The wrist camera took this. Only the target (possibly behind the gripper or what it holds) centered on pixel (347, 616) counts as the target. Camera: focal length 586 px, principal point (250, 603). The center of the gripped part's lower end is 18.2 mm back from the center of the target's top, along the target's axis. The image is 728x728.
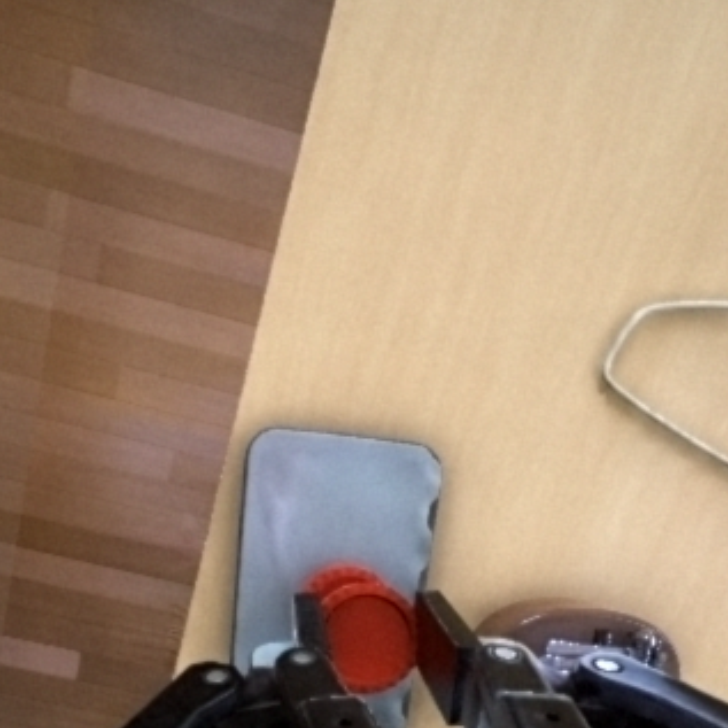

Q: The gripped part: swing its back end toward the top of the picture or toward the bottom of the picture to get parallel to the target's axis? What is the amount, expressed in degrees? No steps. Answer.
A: 8° down
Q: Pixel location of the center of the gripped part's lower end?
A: (362, 636)
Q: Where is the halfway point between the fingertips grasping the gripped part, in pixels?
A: (363, 619)
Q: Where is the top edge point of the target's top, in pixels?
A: (349, 567)
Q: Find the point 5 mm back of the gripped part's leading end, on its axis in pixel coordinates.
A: (365, 639)
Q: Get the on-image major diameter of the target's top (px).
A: 100
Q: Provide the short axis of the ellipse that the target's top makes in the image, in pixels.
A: 93
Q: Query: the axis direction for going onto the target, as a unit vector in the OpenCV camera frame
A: [-0.04, -0.23, 0.97]
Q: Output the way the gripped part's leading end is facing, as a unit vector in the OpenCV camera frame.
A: [0.02, -0.09, 1.00]
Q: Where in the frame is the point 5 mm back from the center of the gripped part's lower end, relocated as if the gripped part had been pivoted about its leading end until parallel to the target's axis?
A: (366, 641)
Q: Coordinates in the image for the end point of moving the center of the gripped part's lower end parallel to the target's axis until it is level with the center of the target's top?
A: (350, 620)
